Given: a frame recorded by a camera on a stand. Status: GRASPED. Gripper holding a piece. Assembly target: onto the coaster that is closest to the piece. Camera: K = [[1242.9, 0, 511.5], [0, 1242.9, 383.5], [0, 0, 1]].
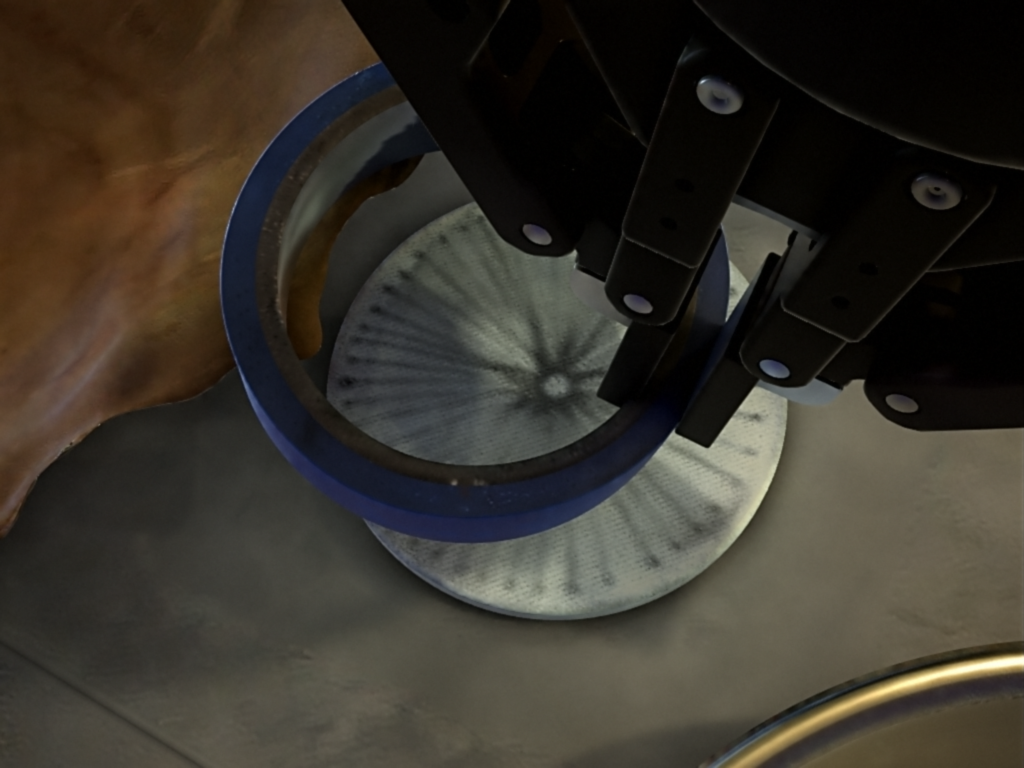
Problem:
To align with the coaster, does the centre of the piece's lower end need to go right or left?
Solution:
Right
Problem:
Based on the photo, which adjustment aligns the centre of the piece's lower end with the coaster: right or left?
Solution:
Right
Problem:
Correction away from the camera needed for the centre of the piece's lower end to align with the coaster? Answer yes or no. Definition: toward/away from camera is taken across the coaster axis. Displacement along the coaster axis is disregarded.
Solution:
No
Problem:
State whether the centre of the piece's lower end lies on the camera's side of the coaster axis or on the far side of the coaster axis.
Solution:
Far side
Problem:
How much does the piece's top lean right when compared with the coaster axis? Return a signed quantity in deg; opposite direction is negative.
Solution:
6
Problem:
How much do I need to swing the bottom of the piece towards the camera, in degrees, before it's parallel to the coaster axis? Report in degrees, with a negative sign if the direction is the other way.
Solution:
4
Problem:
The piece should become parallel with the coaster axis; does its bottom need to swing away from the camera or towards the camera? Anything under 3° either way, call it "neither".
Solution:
Towards
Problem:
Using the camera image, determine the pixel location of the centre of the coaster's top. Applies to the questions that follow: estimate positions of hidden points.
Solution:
[555, 384]
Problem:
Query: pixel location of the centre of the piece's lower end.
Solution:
[471, 313]
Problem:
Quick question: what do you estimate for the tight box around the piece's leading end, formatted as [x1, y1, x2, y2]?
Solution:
[234, 108, 699, 542]
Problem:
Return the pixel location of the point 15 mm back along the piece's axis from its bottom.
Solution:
[475, 284]
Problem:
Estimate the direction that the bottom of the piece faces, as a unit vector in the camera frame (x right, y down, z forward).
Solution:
[-0.08, 0.31, 0.95]
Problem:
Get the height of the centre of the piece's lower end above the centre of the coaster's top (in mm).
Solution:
33
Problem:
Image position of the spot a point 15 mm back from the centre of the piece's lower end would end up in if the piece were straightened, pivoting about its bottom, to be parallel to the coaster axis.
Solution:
[466, 279]
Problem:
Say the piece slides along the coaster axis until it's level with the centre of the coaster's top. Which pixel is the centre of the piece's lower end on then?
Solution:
[480, 376]
